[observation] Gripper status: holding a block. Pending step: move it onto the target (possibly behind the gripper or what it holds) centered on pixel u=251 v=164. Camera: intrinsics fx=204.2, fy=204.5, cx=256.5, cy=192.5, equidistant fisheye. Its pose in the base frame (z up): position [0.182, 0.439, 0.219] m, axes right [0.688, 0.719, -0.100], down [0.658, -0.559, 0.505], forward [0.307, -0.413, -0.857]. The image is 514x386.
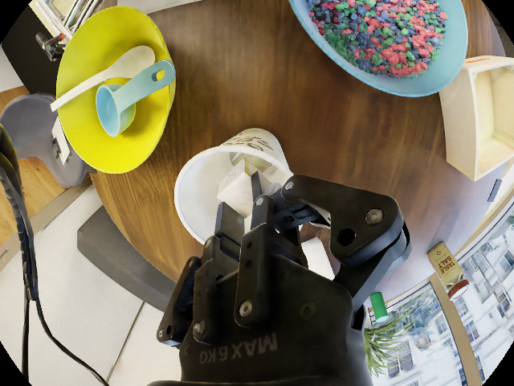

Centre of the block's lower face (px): (244, 179)
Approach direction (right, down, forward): [0.10, -0.51, 0.86]
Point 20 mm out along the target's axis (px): (248, 172)
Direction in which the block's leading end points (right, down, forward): [-0.06, -0.52, 0.85]
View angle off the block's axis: 27.8 deg
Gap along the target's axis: 32.9 mm
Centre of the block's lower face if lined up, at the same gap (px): (246, 179)
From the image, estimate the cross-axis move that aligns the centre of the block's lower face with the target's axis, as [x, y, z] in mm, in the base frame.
[1.0, 1.2, 0.0]
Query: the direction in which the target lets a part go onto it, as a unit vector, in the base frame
[0.00, 0.00, -1.00]
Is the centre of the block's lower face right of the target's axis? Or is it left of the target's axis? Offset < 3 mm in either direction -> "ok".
ok
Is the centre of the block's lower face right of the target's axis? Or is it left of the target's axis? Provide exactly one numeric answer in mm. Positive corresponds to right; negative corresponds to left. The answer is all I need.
-1.5
